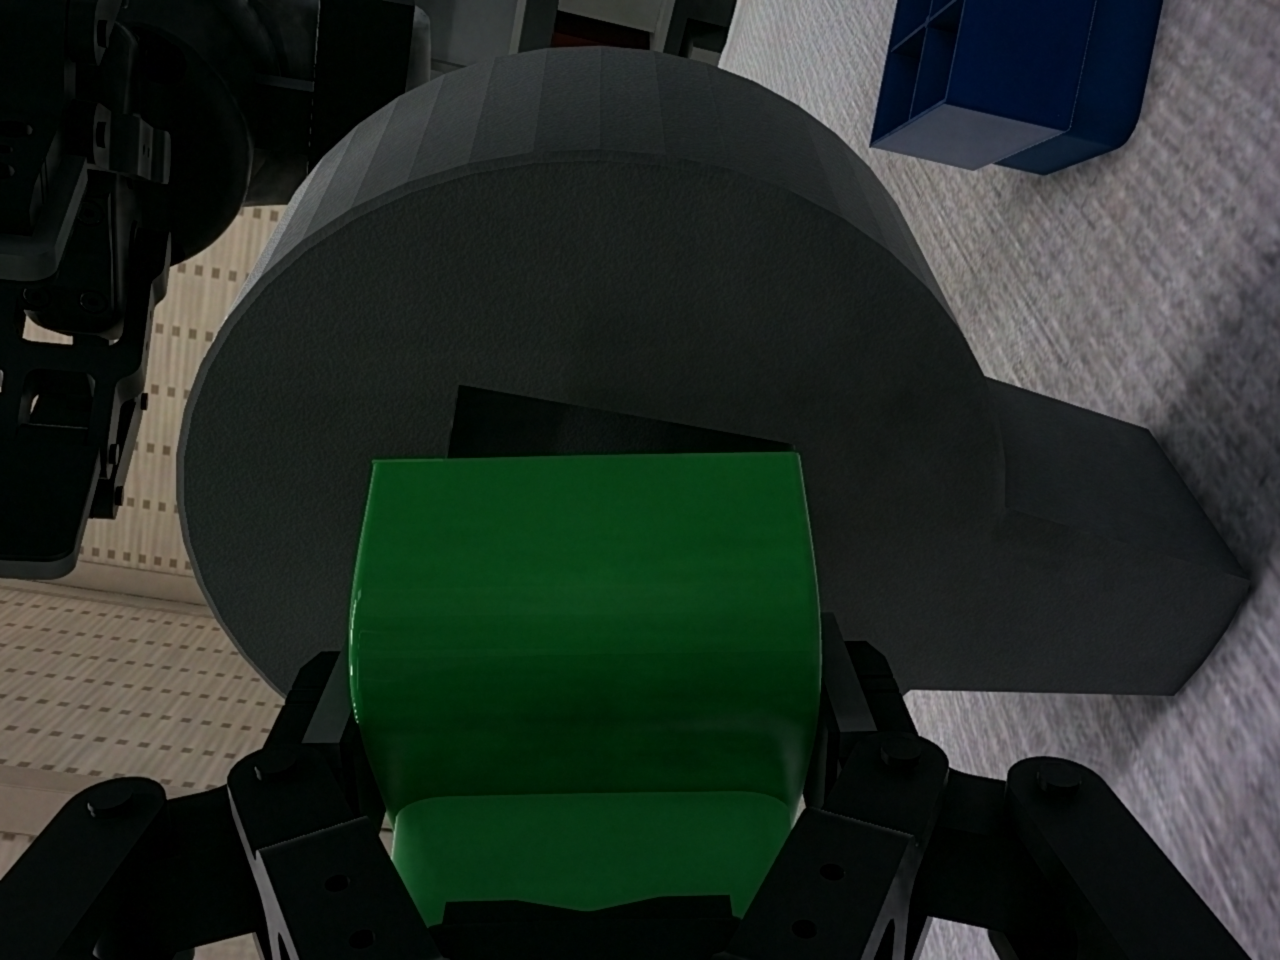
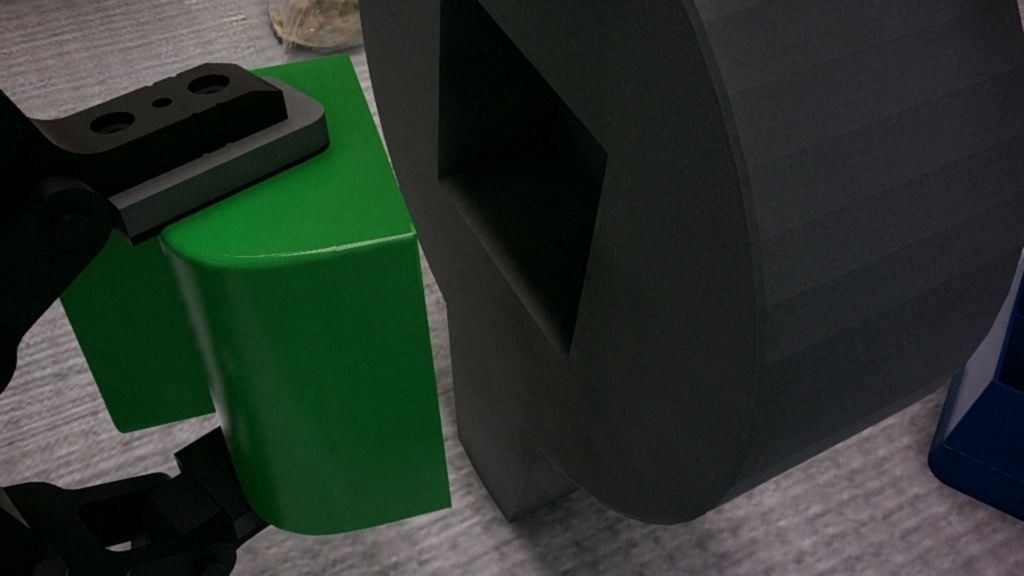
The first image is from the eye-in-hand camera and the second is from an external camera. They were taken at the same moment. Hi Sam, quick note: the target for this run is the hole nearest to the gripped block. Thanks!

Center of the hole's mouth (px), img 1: (595, 547)
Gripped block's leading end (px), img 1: (592, 583)
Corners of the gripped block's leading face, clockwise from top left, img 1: (369, 458), (801, 451), (766, 680), (427, 687)
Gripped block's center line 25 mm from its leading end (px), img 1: (591, 715)
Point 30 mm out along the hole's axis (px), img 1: (594, 652)
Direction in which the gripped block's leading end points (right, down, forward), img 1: [-0.02, -0.75, 0.66]
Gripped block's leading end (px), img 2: (398, 275)
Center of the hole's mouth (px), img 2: (506, 170)
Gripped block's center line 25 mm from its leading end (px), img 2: (265, 303)
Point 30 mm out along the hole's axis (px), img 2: (378, 213)
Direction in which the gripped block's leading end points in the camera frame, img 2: [0.96, -0.21, 0.19]
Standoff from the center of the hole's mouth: 35 mm
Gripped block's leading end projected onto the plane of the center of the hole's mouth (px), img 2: (556, 217)
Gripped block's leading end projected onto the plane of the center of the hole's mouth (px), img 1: (593, 463)

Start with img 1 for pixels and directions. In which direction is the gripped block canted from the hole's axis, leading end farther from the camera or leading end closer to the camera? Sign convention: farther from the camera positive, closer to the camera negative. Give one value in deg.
-13

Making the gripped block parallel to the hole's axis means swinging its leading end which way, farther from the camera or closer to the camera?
Farther

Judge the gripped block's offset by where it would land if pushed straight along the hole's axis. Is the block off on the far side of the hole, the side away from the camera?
No

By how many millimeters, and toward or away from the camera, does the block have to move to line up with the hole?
20 mm away from the camera.

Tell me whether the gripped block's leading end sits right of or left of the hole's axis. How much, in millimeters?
0 mm

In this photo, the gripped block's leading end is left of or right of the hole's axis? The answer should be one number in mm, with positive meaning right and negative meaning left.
0

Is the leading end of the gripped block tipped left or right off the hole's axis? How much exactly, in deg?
0°

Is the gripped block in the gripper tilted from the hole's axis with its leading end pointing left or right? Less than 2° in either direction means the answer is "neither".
neither

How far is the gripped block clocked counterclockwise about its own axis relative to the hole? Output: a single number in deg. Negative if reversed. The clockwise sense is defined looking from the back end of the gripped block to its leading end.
13

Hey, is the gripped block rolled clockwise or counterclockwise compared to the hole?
Counterclockwise
